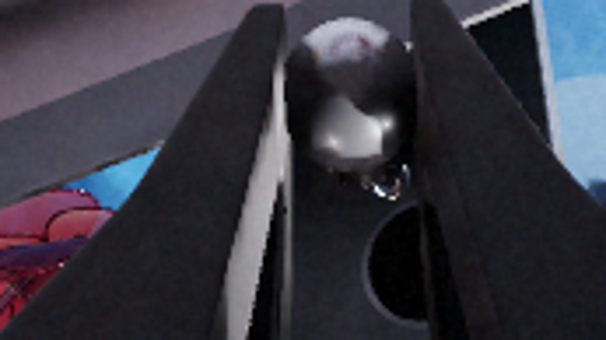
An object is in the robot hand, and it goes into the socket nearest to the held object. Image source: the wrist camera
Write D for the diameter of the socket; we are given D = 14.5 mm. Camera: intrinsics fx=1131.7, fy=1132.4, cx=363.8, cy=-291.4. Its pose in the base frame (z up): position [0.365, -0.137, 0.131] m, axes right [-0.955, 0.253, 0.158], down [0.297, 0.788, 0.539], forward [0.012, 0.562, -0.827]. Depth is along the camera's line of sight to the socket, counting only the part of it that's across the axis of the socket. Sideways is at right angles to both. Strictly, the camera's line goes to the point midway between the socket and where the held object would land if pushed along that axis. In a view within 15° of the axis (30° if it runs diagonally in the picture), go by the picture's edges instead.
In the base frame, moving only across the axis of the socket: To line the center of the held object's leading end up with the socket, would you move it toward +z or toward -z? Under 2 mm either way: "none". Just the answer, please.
-z
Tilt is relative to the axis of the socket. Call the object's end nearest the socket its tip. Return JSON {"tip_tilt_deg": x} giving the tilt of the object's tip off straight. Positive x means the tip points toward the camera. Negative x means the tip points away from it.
{"tip_tilt_deg": 3}
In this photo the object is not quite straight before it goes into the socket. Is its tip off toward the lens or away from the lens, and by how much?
Toward the lens, 3°
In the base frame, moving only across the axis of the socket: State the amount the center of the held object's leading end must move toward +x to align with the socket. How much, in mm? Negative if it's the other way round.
+1
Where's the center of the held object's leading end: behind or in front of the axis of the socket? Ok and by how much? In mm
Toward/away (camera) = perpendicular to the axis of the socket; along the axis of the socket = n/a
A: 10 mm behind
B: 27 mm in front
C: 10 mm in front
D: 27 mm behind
C
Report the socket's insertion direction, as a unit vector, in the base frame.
[0.00, 1.00, 0.00]
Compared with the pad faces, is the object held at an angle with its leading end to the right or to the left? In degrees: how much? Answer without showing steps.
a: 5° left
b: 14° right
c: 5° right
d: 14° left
b
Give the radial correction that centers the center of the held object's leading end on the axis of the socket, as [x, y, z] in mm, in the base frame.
[1.3, 0.0, -9.6]
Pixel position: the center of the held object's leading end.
(393, 198)
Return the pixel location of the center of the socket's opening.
(425, 259)
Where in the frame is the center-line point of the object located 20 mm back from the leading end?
(339, 66)
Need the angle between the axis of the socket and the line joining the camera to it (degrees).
31°
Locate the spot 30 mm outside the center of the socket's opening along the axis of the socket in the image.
(363, 114)
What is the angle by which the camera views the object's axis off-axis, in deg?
37°
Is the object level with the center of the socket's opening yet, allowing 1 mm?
no
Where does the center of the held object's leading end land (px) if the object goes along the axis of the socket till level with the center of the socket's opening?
(453, 335)
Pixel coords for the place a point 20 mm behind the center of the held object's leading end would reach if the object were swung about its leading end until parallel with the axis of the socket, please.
(340, 77)
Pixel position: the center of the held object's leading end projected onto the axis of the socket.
(366, 121)
